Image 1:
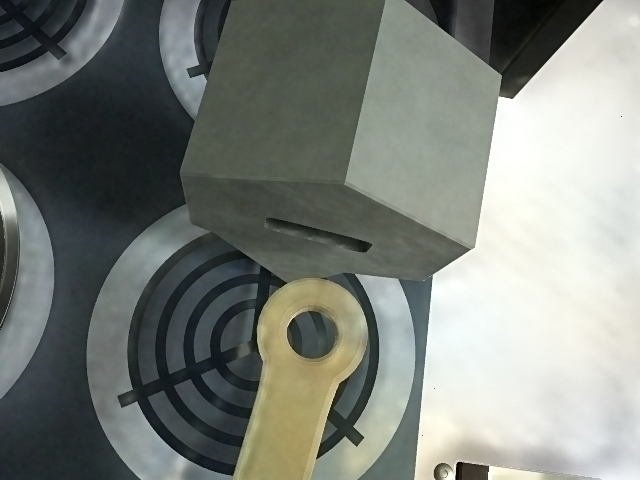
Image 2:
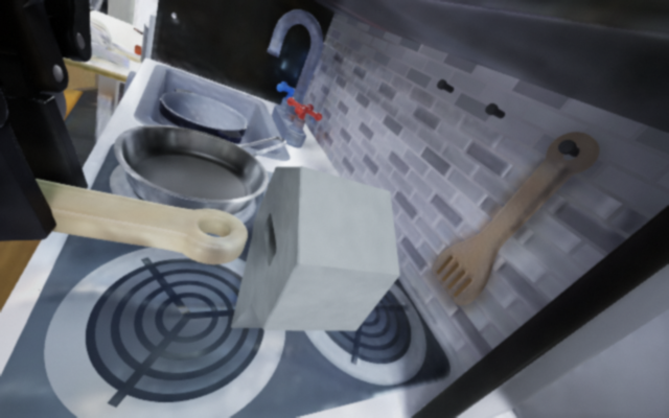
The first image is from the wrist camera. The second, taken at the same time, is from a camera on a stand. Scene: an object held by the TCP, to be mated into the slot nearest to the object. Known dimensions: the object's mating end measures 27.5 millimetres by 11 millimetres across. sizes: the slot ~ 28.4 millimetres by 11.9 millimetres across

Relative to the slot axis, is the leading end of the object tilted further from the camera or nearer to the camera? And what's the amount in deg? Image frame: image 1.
Nearer, 1°
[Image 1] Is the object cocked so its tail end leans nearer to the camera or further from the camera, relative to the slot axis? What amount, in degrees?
Further, 1°
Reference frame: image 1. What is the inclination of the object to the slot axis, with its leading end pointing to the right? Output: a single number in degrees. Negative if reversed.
4
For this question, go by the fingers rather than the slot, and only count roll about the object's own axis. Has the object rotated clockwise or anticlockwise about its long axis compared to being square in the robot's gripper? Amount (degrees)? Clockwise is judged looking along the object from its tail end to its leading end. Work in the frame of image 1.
Anticlockwise, 6°
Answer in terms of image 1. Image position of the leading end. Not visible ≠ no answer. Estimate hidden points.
(327, 282)
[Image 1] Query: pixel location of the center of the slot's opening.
(317, 235)
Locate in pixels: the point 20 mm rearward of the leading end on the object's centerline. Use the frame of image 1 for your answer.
(305, 357)
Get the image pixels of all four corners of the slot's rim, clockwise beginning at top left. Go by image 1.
(266, 215), (374, 243), (364, 253), (263, 228)
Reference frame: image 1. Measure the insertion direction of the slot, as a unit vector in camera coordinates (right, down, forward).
[0.21, -0.94, 0.28]
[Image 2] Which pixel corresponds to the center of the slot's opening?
(269, 238)
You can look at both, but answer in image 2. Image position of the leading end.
(245, 241)
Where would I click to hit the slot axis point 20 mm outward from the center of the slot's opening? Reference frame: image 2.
(226, 231)
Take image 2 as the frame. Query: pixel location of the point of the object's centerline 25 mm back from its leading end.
(184, 231)
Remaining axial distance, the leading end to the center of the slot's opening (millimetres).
12 mm
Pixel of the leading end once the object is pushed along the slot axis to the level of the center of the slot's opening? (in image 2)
(271, 244)
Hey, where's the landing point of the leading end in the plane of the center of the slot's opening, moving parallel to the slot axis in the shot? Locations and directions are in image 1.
(336, 240)
